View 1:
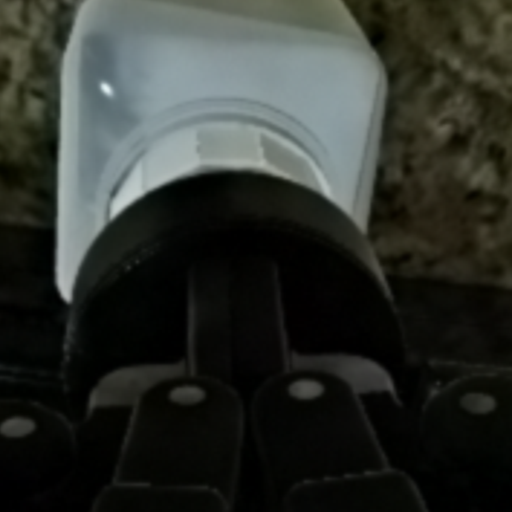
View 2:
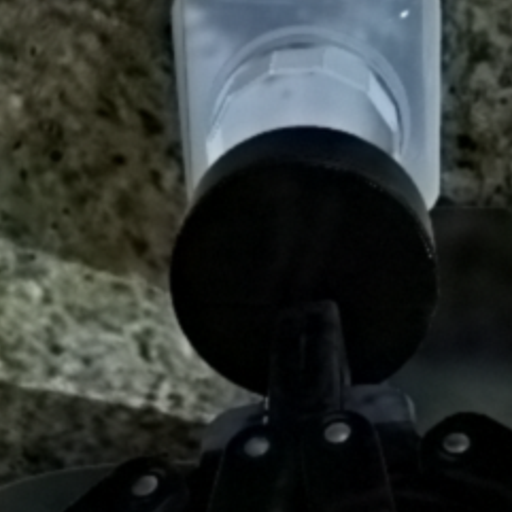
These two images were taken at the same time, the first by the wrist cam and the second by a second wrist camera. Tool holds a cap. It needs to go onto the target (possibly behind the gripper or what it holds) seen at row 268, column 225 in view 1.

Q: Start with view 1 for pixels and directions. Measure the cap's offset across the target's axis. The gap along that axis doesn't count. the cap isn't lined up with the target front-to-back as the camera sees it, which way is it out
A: forward, toward the camera
